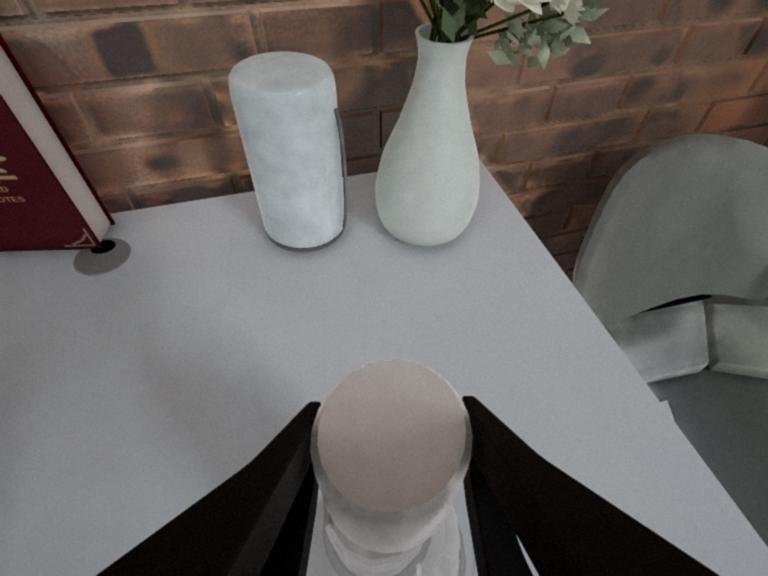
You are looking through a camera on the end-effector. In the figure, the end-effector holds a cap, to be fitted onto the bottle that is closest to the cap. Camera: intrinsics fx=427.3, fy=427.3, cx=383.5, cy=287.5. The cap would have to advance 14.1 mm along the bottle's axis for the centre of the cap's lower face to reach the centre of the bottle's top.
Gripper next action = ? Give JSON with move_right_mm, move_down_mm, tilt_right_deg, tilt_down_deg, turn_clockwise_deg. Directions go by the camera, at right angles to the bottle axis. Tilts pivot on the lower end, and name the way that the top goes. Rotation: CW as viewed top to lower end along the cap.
{"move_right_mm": -3.1, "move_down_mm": 3.6, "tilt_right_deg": 1, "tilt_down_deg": 0, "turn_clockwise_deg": 0}
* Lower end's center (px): (390, 471)
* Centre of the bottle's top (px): (378, 500)
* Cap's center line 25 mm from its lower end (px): (391, 436)
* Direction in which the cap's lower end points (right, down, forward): [0.00, 0.65, 0.76]
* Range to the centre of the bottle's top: 13.8 cm
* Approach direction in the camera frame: [-0.02, 0.65, 0.76]
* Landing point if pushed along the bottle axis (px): (388, 487)
